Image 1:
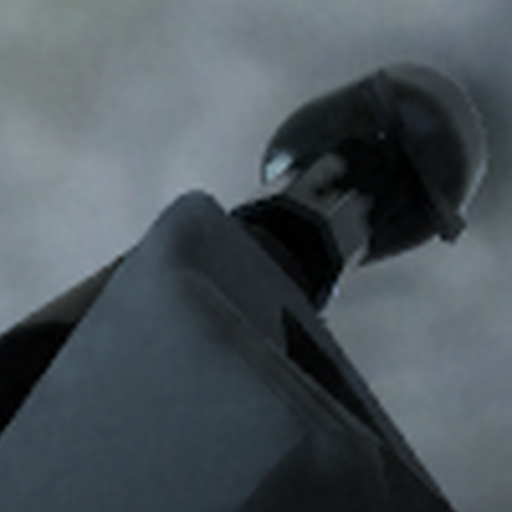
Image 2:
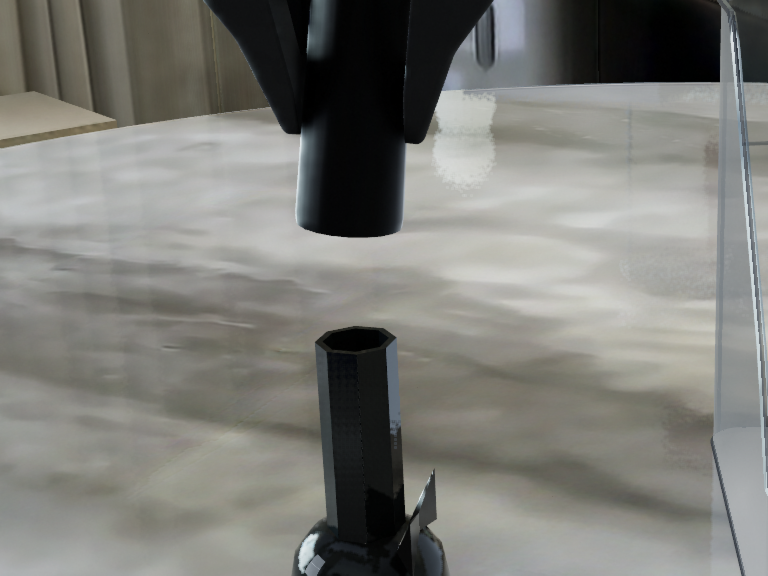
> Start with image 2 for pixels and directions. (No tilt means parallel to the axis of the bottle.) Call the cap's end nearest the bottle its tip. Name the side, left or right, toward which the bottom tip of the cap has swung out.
left
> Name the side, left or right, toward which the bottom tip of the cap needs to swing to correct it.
right
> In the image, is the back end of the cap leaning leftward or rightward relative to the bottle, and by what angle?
Rightward, 6.5°
